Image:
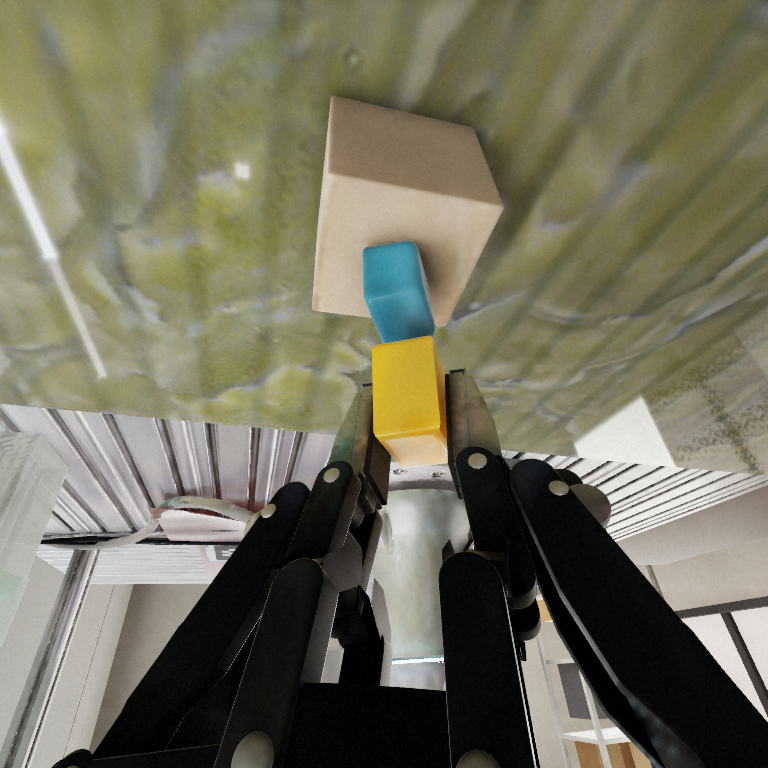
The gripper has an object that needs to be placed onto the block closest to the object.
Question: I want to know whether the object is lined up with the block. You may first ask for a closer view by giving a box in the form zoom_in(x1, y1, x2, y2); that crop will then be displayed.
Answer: zoom_in(250, 270, 500, 520)
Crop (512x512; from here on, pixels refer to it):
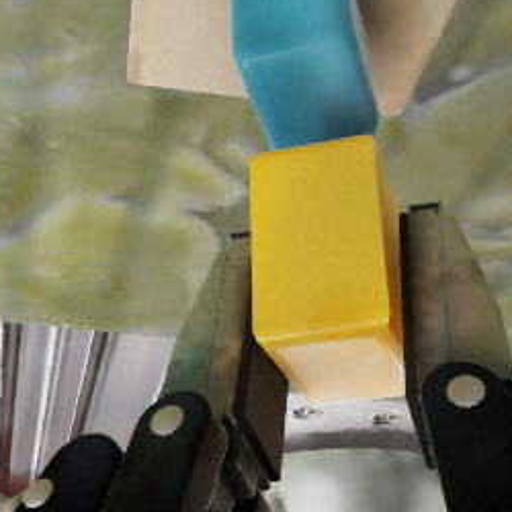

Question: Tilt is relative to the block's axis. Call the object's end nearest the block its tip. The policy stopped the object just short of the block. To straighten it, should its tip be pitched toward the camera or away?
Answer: Its tip should be pitched away from the camera.

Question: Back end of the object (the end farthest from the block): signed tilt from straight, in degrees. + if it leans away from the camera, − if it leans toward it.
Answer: 7°

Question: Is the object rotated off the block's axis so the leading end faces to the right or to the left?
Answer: Right

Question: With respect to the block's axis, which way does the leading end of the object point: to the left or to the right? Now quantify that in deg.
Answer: 2 degrees right

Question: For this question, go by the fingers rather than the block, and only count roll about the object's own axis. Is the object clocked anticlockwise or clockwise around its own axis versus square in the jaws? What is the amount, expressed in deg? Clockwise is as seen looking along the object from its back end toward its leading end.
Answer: 0 degrees

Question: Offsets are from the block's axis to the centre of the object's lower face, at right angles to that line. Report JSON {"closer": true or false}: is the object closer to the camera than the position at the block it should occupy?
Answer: {"closer": false}

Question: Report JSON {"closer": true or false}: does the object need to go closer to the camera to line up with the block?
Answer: {"closer": true}

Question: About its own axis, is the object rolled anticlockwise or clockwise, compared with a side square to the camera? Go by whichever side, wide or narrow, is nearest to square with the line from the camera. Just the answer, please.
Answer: Anticlockwise

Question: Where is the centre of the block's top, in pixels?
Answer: (314, 114)

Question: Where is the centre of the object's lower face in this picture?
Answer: (331, 192)

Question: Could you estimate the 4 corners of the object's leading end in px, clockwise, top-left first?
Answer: (245, 151), (370, 127), (404, 226), (301, 243)

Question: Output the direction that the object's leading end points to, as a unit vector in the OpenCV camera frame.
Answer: [-0.03, -0.89, 0.46]

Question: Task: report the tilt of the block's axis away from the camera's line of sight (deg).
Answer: 47

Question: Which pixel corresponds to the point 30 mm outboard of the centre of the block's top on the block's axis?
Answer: (329, 261)

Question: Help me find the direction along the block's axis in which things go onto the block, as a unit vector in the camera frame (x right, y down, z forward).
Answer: [-0.05, -0.82, 0.57]

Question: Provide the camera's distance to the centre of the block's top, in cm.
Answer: 14.5 cm

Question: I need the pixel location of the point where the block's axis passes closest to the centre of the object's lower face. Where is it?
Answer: (320, 173)

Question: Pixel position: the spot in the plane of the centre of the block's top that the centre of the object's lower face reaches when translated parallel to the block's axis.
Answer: (324, 133)

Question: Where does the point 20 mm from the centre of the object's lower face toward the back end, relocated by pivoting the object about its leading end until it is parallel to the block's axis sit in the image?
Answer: (343, 295)
